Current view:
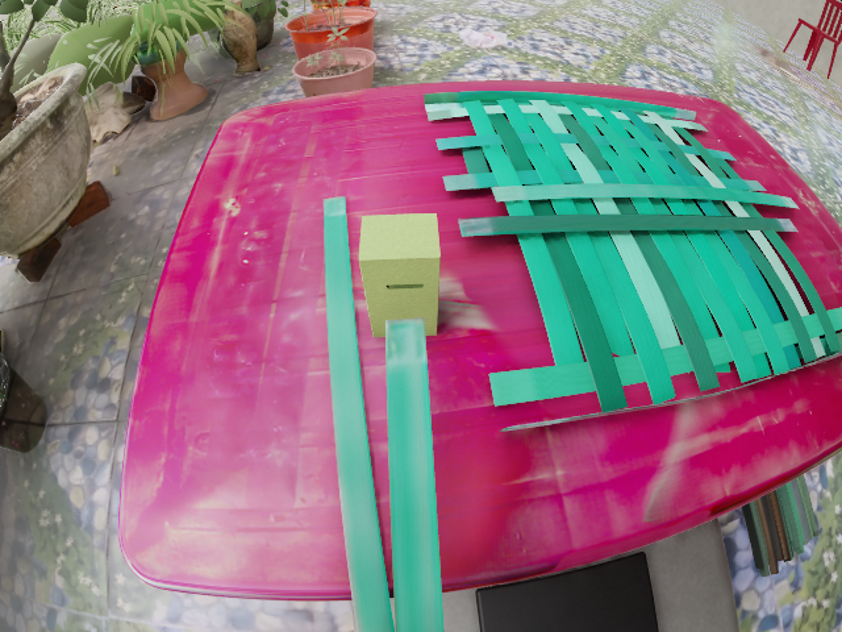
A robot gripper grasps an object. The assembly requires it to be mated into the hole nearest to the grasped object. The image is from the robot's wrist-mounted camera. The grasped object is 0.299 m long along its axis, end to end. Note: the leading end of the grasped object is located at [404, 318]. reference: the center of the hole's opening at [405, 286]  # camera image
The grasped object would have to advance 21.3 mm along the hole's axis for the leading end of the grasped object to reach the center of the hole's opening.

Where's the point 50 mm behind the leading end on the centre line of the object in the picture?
[409, 441]

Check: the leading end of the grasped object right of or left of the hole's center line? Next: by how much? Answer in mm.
Left, 1 mm

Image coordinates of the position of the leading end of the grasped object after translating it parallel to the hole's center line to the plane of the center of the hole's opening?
[404, 277]

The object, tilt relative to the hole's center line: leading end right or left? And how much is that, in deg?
Left, 1°

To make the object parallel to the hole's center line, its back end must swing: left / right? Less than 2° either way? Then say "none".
none

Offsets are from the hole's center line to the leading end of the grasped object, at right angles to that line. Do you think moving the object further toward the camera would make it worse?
Yes

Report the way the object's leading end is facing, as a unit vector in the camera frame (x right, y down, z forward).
[-0.05, -0.86, 0.51]

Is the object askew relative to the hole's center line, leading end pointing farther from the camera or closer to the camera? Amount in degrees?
Closer, 4°

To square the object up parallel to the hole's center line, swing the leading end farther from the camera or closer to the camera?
Farther
